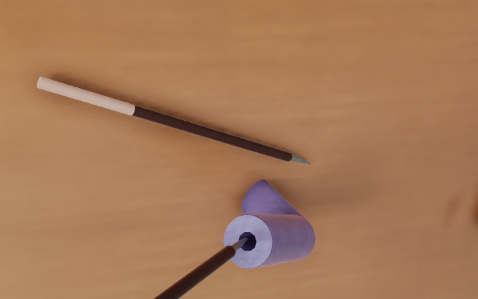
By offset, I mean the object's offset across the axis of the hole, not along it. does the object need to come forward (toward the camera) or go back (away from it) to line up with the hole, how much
back, 1.9 mm
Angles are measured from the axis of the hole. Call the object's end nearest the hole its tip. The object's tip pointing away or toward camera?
toward
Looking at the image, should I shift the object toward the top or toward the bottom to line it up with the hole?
Shift it toward the bottom of the image.
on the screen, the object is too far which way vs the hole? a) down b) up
b
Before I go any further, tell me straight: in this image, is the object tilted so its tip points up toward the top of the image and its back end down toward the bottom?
Yes
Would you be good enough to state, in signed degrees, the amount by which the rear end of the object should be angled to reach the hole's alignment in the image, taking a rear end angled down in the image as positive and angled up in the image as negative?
-17.0°
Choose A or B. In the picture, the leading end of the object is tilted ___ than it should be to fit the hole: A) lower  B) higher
B
